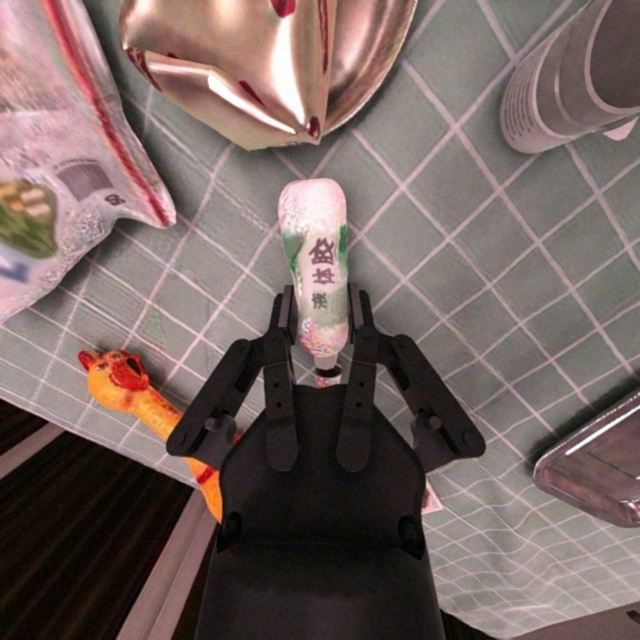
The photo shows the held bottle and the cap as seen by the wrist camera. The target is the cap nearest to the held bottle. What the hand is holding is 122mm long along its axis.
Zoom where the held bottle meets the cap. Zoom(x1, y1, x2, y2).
zoom(250, 270, 380, 400)
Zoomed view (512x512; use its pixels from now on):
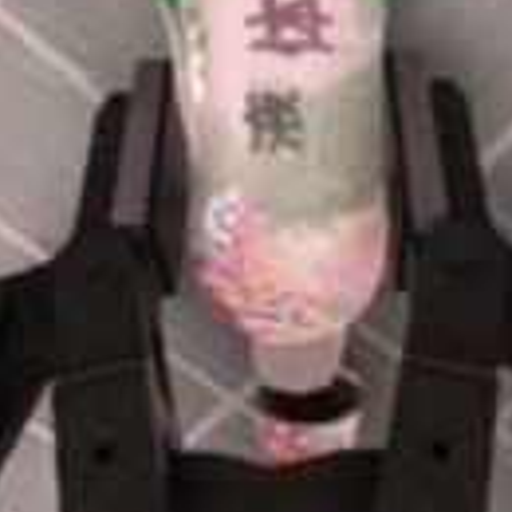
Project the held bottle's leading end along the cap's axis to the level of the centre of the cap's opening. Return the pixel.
(301, 404)
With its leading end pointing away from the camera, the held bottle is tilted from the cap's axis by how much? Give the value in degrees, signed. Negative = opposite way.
+4
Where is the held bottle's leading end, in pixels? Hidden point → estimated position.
(301, 363)
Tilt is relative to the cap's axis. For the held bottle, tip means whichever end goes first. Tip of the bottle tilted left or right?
Right
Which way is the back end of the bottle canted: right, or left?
It's canted left.
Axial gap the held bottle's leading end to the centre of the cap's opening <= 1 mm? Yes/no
No
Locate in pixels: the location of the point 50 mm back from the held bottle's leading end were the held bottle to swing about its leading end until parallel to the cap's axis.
(297, 122)
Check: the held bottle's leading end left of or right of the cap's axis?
Left
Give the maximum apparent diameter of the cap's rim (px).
93 px
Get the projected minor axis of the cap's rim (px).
56 px
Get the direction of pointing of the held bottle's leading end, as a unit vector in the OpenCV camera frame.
[0.09, 0.89, 0.45]
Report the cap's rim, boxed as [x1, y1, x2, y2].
[263, 367, 356, 424]
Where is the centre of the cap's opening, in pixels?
(309, 394)
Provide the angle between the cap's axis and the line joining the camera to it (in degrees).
53 degrees
